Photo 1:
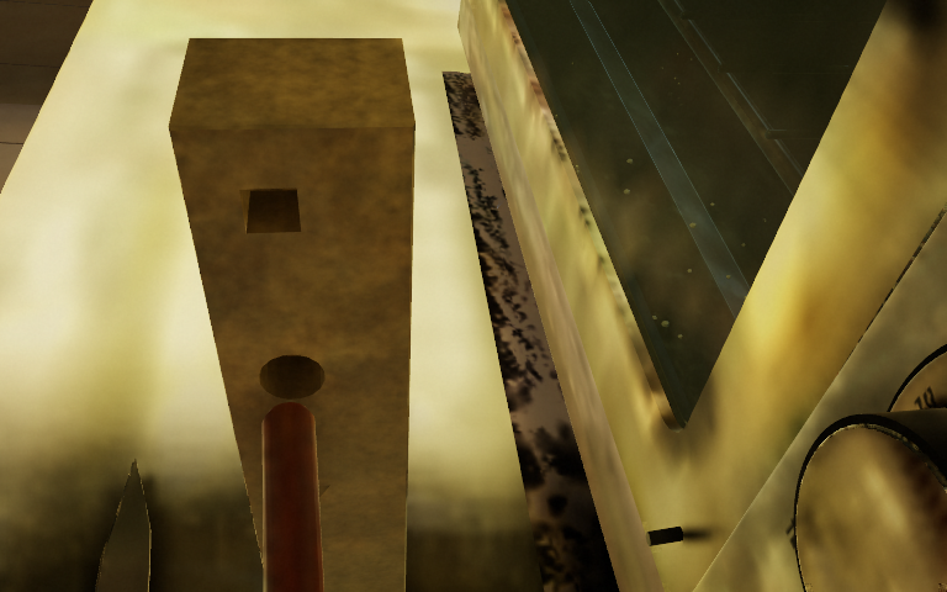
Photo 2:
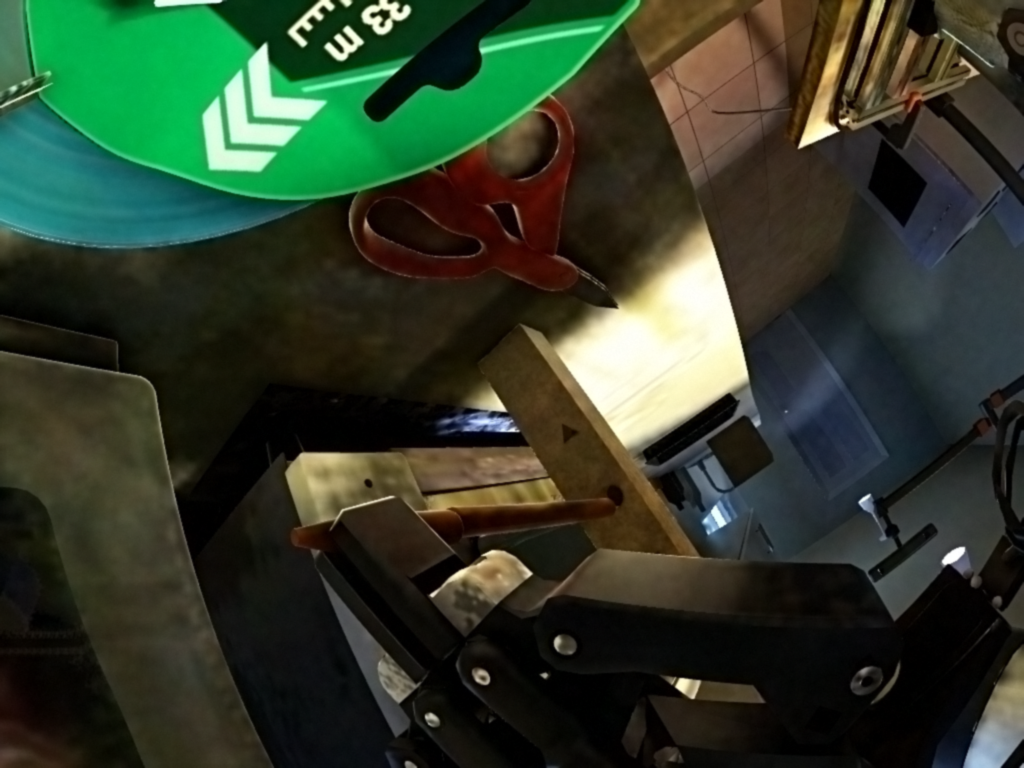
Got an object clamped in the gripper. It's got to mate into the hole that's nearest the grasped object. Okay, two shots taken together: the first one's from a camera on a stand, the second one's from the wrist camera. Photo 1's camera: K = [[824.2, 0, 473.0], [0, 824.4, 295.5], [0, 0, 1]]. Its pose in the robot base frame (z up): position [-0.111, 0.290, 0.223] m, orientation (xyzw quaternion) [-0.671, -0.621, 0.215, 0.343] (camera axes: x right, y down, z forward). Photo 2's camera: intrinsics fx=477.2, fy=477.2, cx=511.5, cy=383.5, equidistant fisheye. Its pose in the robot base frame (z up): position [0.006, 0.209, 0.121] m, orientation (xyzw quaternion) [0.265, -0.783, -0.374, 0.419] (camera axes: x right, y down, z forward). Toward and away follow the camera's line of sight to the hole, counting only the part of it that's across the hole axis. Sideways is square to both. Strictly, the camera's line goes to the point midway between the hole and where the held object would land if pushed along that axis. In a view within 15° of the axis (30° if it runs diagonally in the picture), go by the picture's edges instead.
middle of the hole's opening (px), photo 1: [292, 377]
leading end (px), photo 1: [288, 413]
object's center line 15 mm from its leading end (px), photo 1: [291, 493]
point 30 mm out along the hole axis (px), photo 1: [288, 519]
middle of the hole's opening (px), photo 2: [611, 496]
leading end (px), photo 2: [608, 507]
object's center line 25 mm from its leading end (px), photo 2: [583, 511]
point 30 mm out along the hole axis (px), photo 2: [589, 504]
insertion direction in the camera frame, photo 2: [0.51, 0.10, 0.86]
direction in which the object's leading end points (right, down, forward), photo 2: [0.59, 0.17, 0.79]
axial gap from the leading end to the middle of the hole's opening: 12.2 mm
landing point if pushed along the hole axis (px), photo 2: [616, 504]
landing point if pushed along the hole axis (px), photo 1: [290, 360]
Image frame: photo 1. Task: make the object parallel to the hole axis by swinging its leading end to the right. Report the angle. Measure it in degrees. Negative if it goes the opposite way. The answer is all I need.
3
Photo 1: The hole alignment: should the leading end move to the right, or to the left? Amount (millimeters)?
0.4 mm right
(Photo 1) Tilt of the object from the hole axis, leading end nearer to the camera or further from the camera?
nearer
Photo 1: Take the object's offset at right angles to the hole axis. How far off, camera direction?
4.7 mm too close to the camera.
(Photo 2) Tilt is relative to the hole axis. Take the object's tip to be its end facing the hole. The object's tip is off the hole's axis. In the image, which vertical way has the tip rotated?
Down
